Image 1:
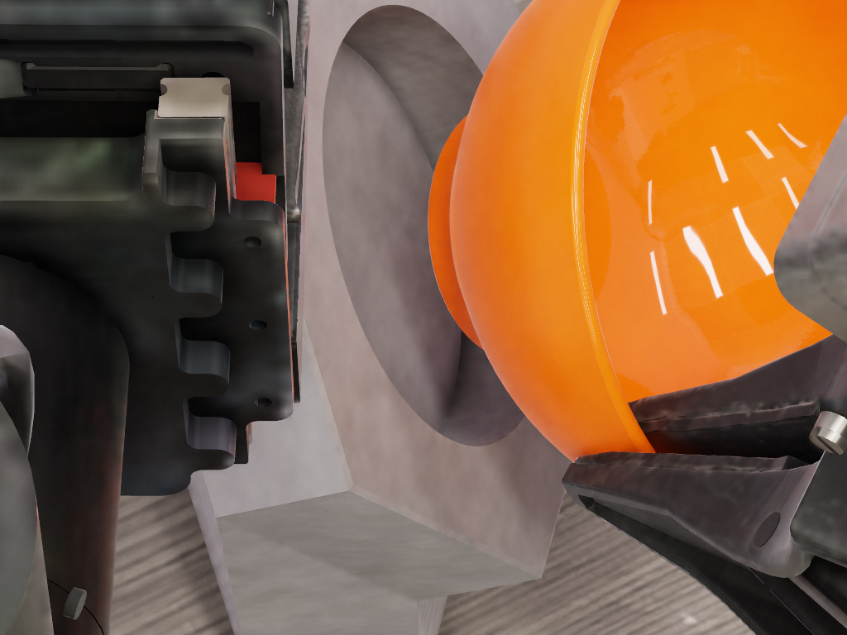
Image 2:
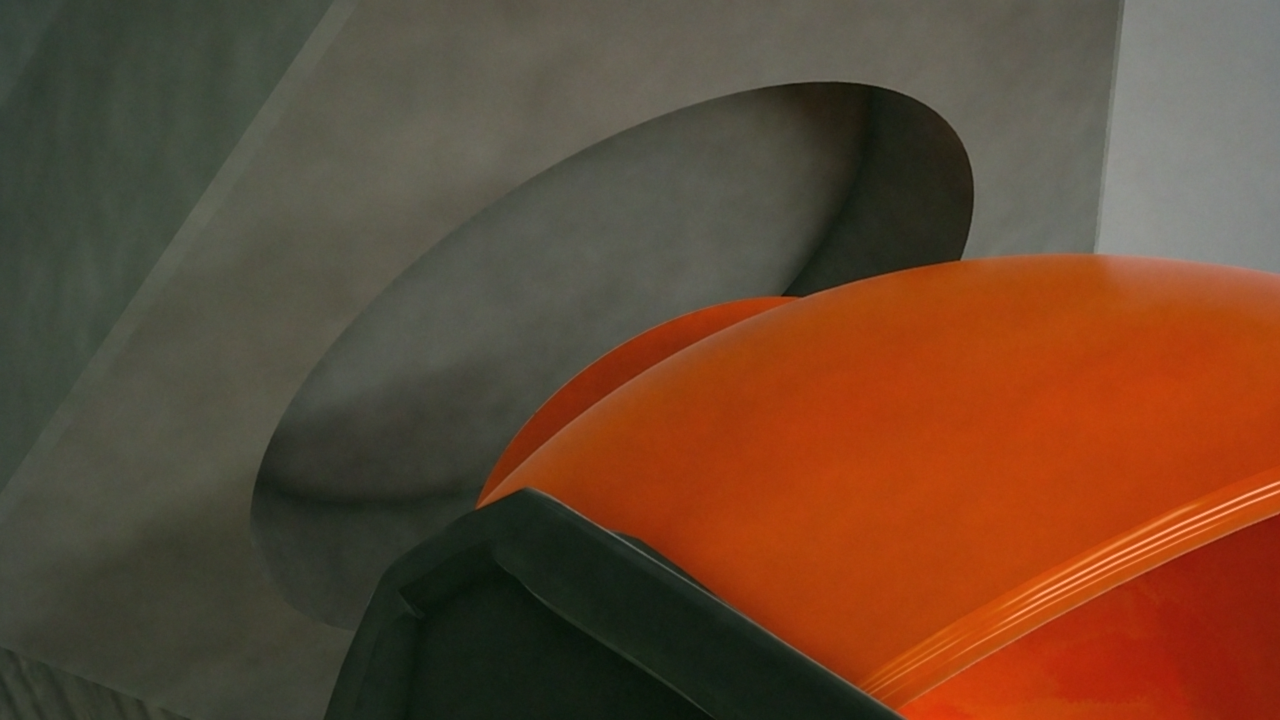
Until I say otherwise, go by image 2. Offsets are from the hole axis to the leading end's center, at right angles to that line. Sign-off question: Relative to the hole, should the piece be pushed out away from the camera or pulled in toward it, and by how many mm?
Out away from the camera, 6 mm
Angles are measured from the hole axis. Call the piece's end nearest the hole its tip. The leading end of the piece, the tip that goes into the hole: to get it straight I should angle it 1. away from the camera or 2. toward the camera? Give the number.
2
